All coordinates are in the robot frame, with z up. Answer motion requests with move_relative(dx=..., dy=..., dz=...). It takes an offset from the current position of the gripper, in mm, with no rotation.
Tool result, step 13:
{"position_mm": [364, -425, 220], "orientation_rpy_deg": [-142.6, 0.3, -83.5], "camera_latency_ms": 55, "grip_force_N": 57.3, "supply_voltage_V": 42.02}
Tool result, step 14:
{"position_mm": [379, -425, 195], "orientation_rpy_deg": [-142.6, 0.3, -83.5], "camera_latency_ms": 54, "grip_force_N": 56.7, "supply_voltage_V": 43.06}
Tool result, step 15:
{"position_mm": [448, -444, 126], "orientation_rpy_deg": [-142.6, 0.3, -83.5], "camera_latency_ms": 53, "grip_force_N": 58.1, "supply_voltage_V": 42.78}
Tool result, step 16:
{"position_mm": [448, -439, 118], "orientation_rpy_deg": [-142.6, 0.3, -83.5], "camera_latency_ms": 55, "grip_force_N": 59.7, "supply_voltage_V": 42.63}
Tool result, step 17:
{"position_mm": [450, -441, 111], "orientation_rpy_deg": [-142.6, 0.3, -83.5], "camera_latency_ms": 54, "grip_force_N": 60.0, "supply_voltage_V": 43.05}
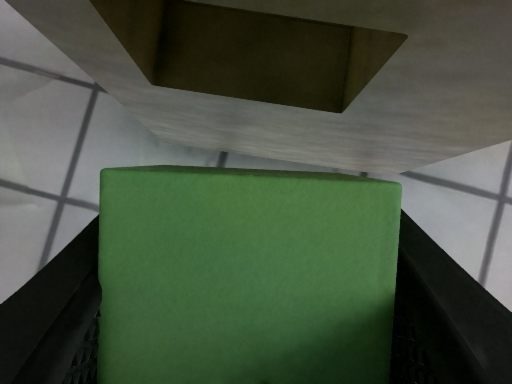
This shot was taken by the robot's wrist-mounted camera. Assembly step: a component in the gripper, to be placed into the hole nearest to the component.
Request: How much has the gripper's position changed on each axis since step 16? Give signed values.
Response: [2, -2, -7]
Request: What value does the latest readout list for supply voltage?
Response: 43.05 V
